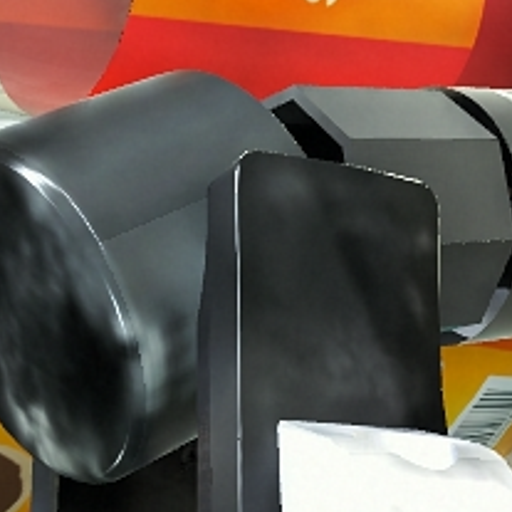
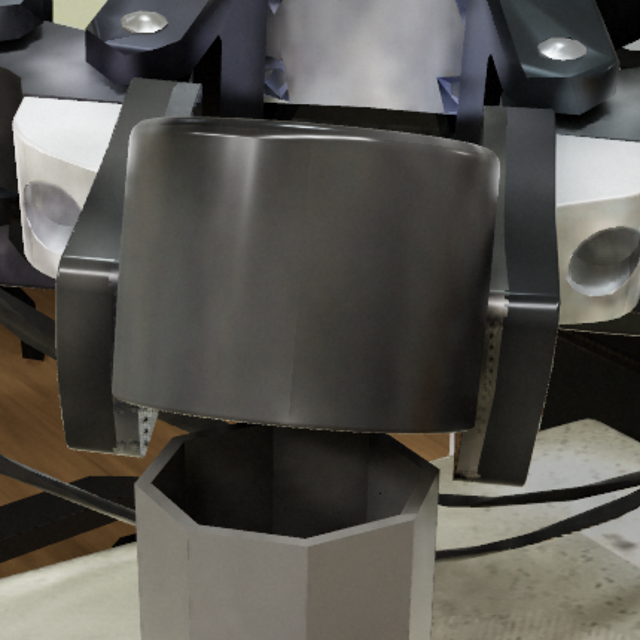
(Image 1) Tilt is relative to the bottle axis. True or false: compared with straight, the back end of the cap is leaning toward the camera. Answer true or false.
true
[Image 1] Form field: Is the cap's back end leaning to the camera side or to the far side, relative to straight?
The back end leans 4° to the camera side.
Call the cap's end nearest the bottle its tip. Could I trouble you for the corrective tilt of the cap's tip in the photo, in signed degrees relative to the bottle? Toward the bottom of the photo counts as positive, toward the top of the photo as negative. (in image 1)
+18°
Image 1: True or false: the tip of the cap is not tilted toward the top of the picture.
False
